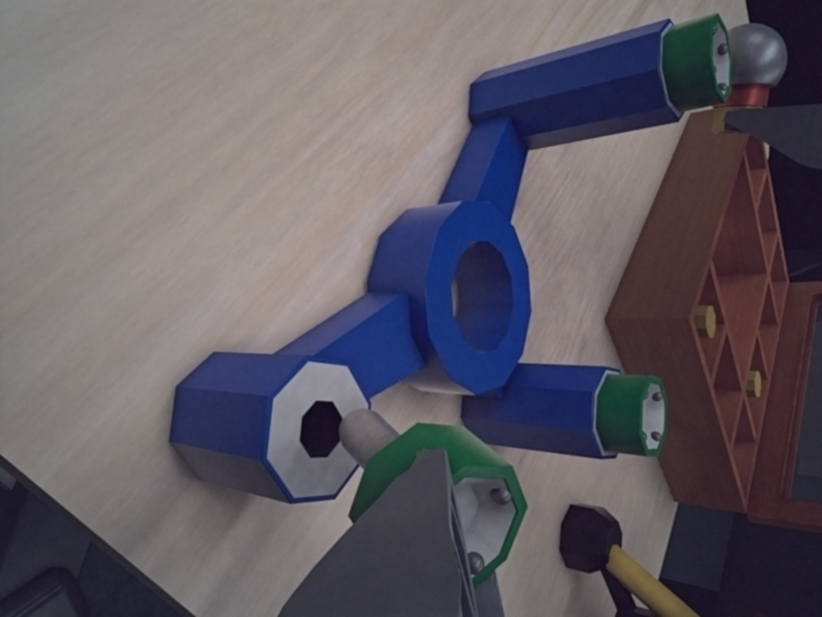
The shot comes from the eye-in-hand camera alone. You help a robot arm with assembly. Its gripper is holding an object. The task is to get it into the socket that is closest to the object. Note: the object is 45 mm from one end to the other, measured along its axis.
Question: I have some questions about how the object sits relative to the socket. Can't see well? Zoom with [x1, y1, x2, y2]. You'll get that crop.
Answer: [240, 360, 480, 600]
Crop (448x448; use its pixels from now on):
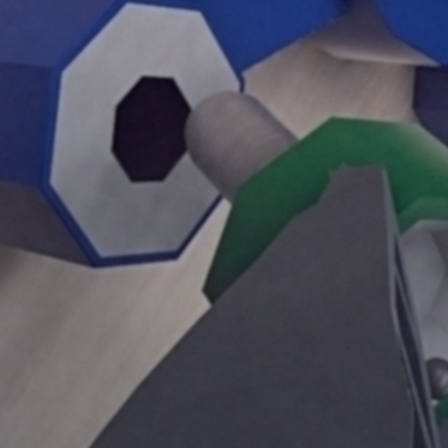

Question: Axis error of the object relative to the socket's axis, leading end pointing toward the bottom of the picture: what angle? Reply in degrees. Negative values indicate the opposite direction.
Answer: -23.5

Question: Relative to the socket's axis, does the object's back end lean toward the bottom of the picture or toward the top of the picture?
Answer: down

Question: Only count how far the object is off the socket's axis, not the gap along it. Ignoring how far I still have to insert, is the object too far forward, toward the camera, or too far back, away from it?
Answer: It's too far back.

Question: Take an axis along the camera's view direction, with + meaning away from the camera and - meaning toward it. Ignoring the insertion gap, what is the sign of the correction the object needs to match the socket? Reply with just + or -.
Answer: -

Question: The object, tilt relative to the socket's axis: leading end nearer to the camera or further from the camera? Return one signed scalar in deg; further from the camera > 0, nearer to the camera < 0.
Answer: 12.5

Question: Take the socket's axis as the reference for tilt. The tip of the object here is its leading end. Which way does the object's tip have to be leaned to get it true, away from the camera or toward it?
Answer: Toward
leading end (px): [217, 122]
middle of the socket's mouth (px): [152, 129]
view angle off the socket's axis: 43.8 degrees
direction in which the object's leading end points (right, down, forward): [-0.52, -0.33, 0.79]
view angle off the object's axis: 40.4 degrees
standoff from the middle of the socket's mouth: 0.0108 m
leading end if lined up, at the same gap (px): [209, 137]
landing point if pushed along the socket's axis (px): [160, 115]
